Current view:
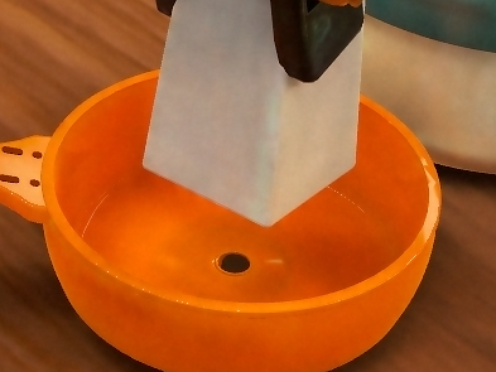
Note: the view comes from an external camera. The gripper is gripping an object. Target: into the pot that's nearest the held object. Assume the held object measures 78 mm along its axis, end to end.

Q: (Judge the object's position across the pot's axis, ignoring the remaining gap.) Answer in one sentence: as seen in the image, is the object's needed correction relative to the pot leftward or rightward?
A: Its needed correction is leftward.
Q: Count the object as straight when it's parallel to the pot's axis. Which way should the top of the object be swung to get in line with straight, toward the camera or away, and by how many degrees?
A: Toward the camera, 5°
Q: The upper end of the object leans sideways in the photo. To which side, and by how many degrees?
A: Right, 2°
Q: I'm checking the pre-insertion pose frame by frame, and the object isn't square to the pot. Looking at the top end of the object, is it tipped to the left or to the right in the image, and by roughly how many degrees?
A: To the right, about 2°
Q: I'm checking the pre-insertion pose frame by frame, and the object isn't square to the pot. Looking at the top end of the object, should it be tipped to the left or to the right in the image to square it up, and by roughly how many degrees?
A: To the left, about 2°
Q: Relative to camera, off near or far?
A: Near
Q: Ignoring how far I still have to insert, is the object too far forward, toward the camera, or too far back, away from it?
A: It's too far forward.
